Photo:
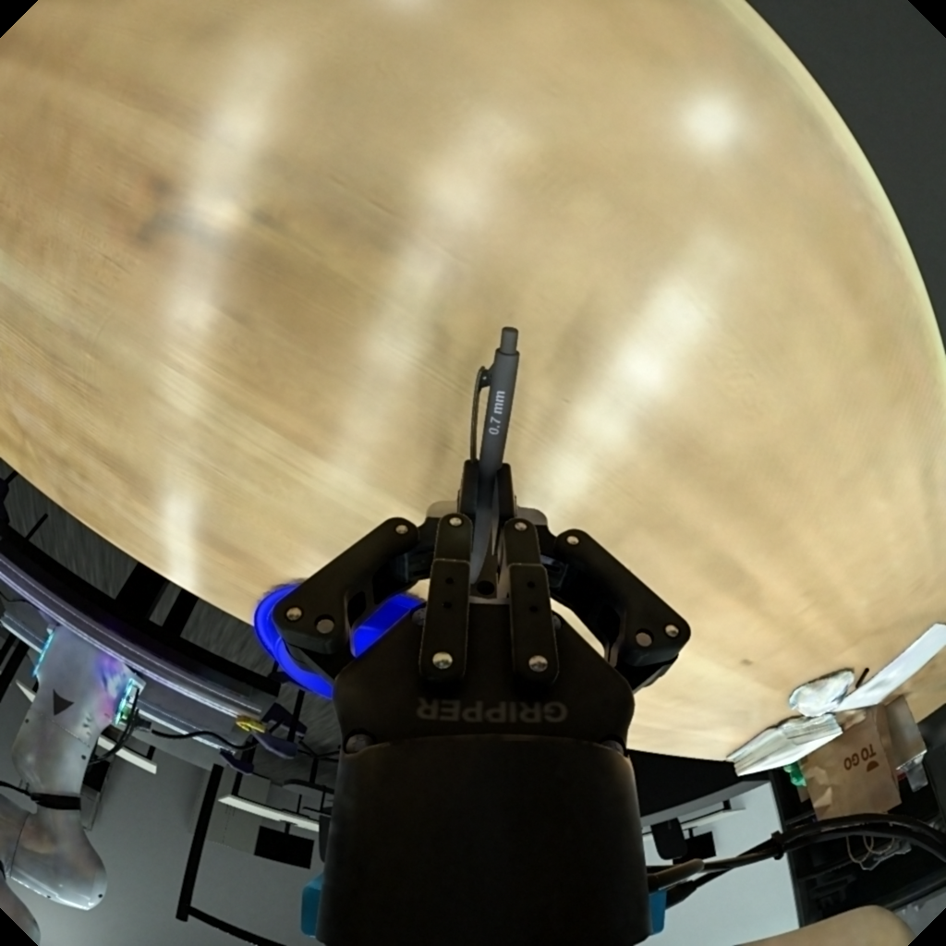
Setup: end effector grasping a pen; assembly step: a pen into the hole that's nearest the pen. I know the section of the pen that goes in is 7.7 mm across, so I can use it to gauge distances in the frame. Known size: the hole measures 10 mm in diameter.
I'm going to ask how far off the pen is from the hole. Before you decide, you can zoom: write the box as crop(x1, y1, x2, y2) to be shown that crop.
crop(420, 530, 520, 630)
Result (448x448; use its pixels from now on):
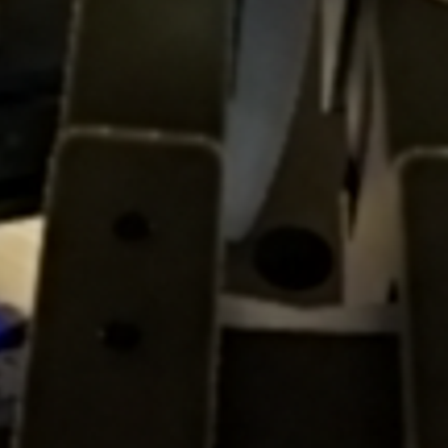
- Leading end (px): (231, 227)
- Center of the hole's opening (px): (292, 257)
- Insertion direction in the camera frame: [-0.09, 0.80, 0.59]
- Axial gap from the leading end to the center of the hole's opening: 0.3 mm
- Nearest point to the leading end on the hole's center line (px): (293, 256)
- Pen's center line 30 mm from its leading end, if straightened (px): (255, 54)
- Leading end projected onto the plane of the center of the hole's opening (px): (230, 229)
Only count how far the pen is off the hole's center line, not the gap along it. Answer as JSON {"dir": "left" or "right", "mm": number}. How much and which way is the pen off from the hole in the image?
{"dir": "left", "mm": 7.9}
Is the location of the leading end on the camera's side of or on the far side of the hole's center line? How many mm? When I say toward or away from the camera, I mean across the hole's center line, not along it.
Far side, 2.9 mm
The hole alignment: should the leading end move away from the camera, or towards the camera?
Towards
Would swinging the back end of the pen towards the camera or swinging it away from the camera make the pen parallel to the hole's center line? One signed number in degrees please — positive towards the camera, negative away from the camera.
+0.5
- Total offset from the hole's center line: 8.4 mm
